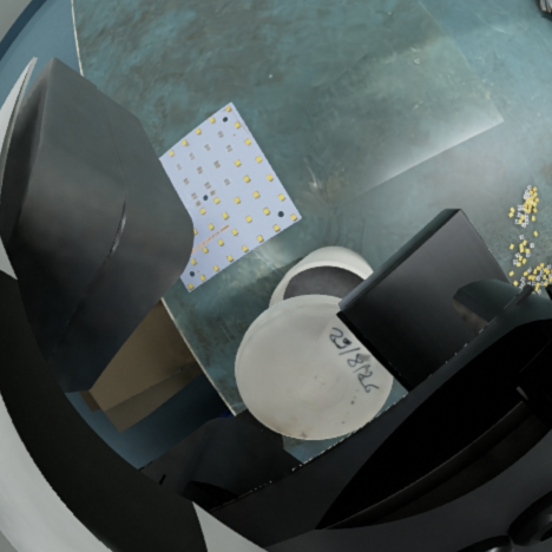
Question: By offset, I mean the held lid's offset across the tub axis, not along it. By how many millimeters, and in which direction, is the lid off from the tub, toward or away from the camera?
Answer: 15.9 mm away from the camera
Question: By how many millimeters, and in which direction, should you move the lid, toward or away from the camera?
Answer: 15.9 mm toward the camera
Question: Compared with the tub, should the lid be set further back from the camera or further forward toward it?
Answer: Further forward
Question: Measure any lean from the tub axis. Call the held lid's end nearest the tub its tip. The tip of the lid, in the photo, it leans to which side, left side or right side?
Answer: left
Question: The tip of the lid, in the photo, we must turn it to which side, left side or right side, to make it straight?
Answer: right
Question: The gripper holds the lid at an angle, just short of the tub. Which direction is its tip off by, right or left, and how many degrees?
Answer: Left, 8.7 degrees
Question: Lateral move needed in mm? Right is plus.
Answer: 1.1 mm
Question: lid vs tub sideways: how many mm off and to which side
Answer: 1.1 mm, left
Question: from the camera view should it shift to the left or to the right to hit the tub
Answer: to the right
